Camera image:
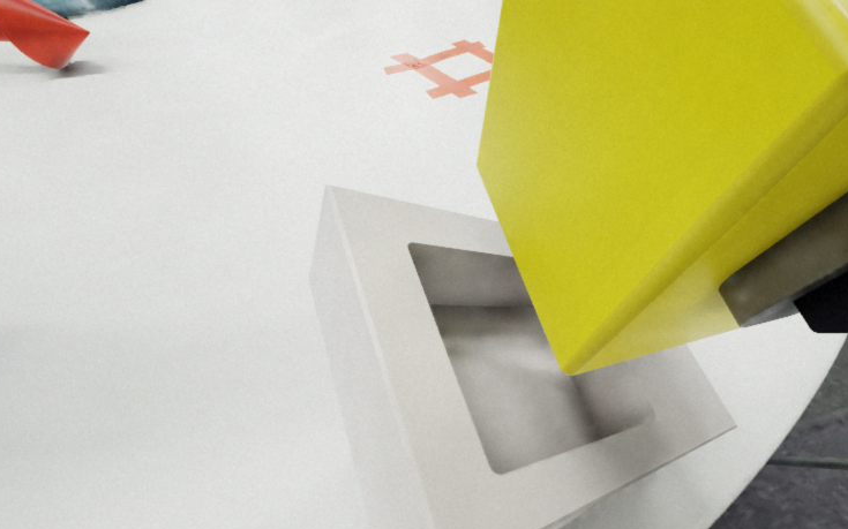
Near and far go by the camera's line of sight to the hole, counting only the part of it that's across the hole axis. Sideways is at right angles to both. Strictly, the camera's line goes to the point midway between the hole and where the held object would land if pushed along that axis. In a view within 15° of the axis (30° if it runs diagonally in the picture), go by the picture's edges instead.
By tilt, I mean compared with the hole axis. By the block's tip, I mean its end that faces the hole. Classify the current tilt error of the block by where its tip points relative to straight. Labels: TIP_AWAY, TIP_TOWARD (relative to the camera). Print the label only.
TIP_AWAY
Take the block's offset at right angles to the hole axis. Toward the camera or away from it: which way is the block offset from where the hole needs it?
Away
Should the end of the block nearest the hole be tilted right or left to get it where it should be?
left
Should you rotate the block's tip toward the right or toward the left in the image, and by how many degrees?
Toward the left, 7°
